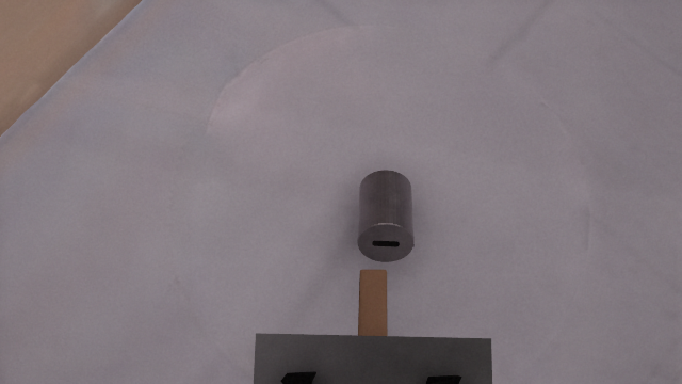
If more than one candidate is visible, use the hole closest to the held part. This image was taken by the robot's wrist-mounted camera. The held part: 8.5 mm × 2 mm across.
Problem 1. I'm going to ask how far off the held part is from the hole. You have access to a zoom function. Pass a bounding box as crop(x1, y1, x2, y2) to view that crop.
crop(270, 170, 470, 370)
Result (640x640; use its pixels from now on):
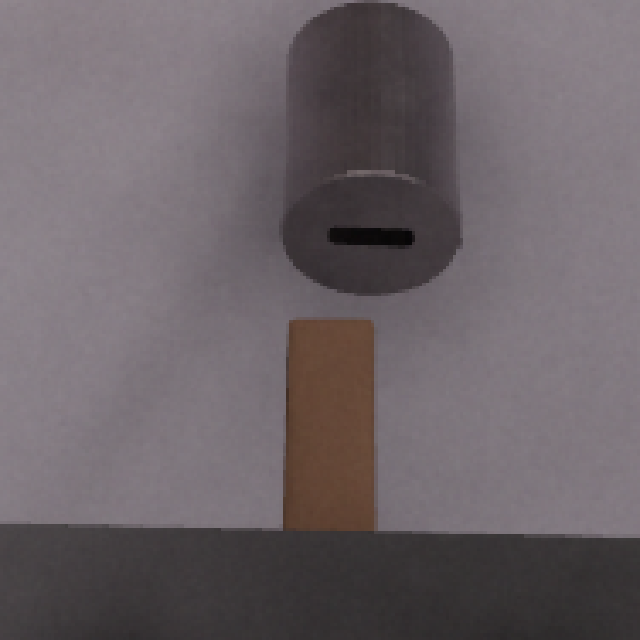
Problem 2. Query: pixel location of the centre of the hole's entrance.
(370, 236)
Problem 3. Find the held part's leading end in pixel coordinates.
(331, 321)
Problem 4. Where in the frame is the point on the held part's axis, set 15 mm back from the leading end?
(330, 446)
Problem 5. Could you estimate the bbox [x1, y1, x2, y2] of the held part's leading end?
[288, 314, 374, 328]
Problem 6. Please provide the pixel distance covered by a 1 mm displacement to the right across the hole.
9.5
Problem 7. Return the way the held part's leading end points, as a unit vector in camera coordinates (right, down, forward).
[0.04, -0.69, 0.72]
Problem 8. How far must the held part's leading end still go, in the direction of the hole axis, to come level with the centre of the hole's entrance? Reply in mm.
16.4 mm
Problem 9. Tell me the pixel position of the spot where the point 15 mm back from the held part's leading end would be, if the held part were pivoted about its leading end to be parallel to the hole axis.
(330, 445)
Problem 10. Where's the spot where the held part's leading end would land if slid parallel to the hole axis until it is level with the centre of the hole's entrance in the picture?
(333, 200)
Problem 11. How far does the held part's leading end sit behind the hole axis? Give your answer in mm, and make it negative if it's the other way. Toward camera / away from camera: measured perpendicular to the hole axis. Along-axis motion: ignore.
-5.6
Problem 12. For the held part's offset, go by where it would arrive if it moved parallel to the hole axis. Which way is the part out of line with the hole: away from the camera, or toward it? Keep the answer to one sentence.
It is out of line toward the camera.
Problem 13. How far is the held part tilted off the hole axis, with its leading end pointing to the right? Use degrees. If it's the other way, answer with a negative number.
0
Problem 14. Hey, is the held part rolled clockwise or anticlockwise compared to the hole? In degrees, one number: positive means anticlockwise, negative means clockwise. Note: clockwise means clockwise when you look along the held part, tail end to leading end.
3
